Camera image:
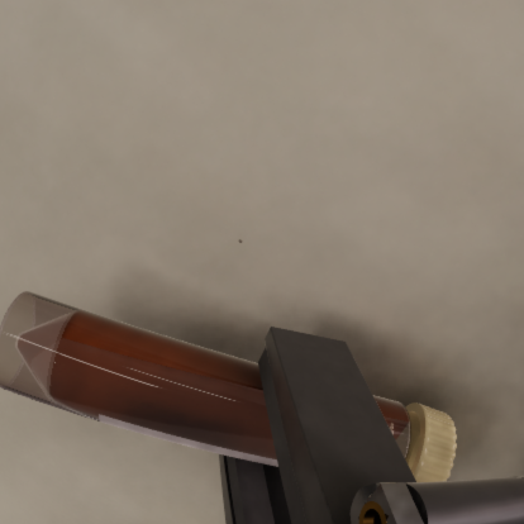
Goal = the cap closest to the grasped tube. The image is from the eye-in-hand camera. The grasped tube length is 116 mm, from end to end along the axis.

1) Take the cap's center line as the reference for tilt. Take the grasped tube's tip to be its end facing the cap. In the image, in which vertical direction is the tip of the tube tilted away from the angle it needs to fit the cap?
Up
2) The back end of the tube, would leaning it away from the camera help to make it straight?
Yes
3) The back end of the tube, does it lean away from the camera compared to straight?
No
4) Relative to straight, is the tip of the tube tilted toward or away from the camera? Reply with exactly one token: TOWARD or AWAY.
AWAY
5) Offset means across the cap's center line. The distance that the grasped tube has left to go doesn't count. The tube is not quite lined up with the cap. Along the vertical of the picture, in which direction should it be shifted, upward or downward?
Downward
